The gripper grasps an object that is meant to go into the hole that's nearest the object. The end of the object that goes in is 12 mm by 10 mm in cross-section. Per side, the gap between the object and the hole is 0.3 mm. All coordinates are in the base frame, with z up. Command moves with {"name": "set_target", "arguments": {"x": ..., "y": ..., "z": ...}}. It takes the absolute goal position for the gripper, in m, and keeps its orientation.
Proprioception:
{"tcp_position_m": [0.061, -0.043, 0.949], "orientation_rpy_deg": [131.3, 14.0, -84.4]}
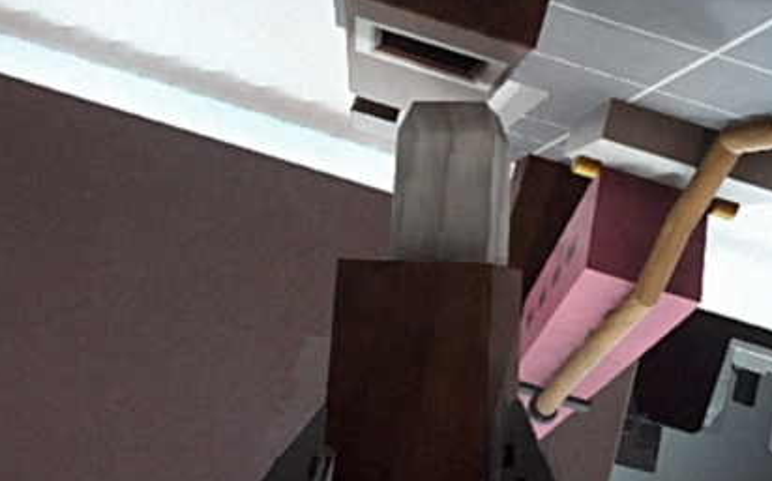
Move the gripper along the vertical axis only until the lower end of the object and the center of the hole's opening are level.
{"name": "set_target", "arguments": {"x": 0.061, "y": -0.043, "z": 0.945}}
